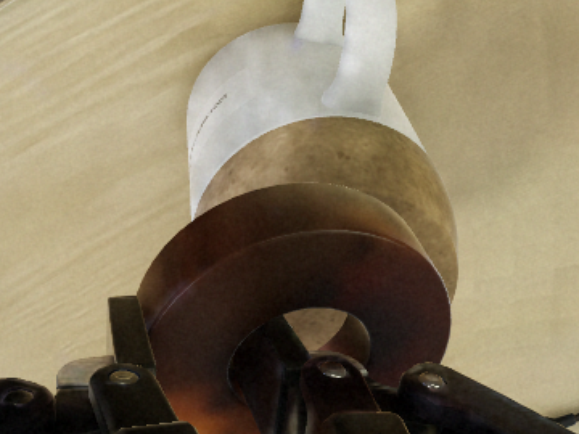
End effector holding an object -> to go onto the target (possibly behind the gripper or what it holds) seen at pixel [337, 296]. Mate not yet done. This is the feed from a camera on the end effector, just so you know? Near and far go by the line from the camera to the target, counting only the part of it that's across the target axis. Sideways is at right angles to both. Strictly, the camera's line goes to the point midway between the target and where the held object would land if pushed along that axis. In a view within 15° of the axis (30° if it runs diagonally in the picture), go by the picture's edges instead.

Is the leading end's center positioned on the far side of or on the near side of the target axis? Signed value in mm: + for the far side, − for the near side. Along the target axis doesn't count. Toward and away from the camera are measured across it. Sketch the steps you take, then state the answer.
Leading end at (282, 312), target at (337, 296)
Gap along the axis ≈ 28.1 mm
Pushed straight on, it lands at (272, 244)
Its miss has a component of 64.2 px to the near side
Scale that way ≈ 2.71 px/mm
Offset = 64.2 / 2.71 = 23.7 mm
Answer: -23.7
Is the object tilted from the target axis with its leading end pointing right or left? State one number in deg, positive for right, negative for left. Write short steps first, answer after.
Leading end at (282, 312)
10 mm back along its center line: (292, 340)
If it were straight, that would be at (286, 340)
The difference has a component of 5.5 px right
At about 4.17 px/mm, that's 5.5 / 4.17 = 1.3 mm
Its rear end leans asin(1.3 / 10) = 7° that way, so its leading end points left
Answer: -7
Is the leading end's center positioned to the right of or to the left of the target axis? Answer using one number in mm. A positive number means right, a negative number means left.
-15.4
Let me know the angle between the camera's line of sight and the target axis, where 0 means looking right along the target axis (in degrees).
42°
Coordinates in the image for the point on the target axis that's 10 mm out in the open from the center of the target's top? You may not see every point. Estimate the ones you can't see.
(342, 319)
